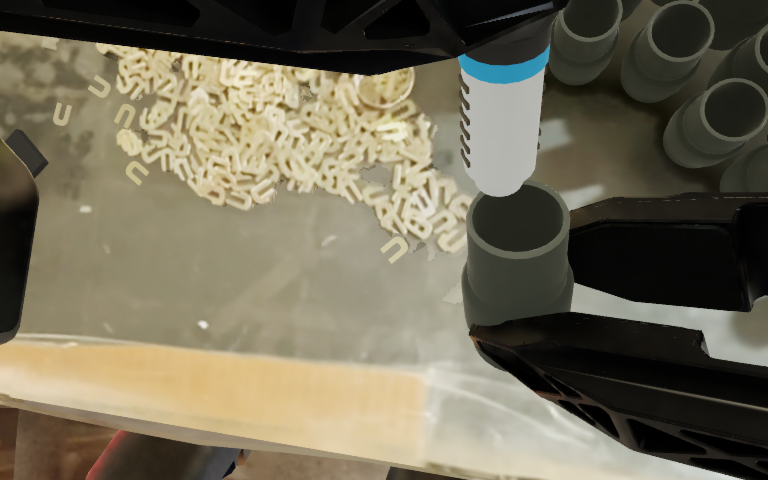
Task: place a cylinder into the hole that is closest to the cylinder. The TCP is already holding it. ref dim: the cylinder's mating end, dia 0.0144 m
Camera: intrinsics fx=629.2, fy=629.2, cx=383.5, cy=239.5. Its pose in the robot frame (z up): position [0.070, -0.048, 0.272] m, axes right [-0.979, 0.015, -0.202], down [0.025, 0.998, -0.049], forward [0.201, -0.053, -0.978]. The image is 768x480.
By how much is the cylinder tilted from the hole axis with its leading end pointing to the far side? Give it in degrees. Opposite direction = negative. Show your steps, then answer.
Leading end at x=498, y=179
30 mm back along its center line: x=503, y=58
If it were straight, that would be at x=493, y=62
The difference has a component of 3.5 px to the far side
At about 3.58 px/mm, that's 3.5 / 3.58 = 1.0 mm
Its rear end leans asin(1.0 / 30) = 2° that way, so its leading end points to the near side
=> -2
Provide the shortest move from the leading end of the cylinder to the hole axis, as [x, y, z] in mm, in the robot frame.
[-3.6, 6.9, 4.7]
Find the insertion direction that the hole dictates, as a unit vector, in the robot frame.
[0.00, 0.57, -0.82]
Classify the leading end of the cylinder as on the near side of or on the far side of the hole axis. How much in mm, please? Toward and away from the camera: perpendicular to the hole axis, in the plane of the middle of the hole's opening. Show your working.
Leading end at x=498, y=179, hole at x=517, y=214
Gap along the axis ≈ 1.8 mm
Pushed straight in, it lands at x=499, y=185
Its miss has a component of 30.3 px to the far side
Scale that way ≈ 3.63 px/mm
Offset = 30.3 / 3.63 = 8.3 mm
=> far side, 8.3 mm
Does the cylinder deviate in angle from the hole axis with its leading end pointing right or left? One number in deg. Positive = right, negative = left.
-3
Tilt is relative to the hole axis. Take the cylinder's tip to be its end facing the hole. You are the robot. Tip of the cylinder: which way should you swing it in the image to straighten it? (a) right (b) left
a
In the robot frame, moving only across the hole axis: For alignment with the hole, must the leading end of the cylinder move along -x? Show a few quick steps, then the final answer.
Move right ≈ 3.5 mm, along [-1.00, -0.01, -0.01]
Move to the far side ≈ -8.4 mm, along [0.01, -0.82, -0.57]
x: 3.5 × -1.0 + -8.4 × 0.01 = -3.6 mm
=> yes
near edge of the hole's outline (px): x=518, y=251
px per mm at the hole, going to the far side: 3.8
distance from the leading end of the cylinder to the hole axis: 9.1 mm
